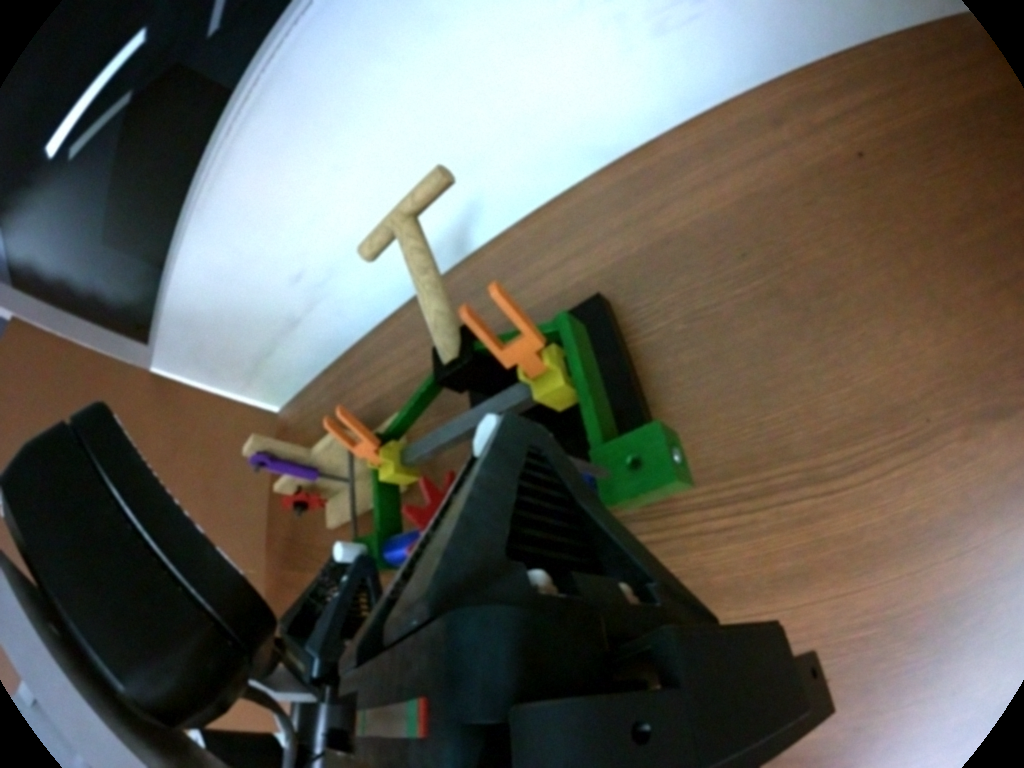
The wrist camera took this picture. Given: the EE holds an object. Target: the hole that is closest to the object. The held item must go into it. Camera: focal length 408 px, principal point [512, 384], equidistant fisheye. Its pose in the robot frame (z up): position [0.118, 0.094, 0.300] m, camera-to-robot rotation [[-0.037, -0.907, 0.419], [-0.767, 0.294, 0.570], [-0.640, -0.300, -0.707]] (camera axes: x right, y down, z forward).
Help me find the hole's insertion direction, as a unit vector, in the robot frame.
[0.00, 0.00, -1.00]
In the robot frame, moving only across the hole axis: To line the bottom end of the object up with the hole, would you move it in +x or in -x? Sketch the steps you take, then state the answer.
Move down in the image ≈ -7.4 mm, along [-0.89, 0.45, 0.00]
Move away from the camera ≈ 1.9 mm, along [0.45, 0.89, 0.00]
x: -7.4 × -0.89 + 1.9 × 0.45 = 7.4 mm
Answer: +x
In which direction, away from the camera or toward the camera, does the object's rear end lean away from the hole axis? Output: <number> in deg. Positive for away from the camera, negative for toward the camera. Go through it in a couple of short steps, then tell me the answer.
If it were straight, the object would be seen about 28° from end-on
It's seen about 48° from end-on
Its rear end leans 48 - 28 = 20° away from the camera, so its leading end points toward the camera
Answer: 20
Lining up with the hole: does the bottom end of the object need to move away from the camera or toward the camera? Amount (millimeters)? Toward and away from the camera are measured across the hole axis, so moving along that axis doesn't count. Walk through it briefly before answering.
Leading end at [610, 475], hole at [634, 463]
Gap along the axis ≈ 22.1 mm
Pushed straight in, it lands at [633, 480]
Its miss has a component of 4.0 px toward the camera
Scale that way ≈ 2.11 px/mm
Offset = 4.0 / 2.11 = 1.9 mm
Answer: Away, 1.9 mm
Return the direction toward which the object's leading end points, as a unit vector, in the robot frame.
[-0.16, -0.31, -0.94]
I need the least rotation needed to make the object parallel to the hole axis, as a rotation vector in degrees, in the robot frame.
[18, -10, 0]
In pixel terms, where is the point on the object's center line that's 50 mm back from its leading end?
[495, 439]
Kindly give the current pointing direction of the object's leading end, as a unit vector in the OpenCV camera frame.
[0.84, 0.34, 0.42]
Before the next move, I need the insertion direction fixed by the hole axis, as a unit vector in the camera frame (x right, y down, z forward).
[0.64, 0.30, 0.71]
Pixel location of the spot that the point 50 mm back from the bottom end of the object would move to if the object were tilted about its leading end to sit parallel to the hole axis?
[529, 453]
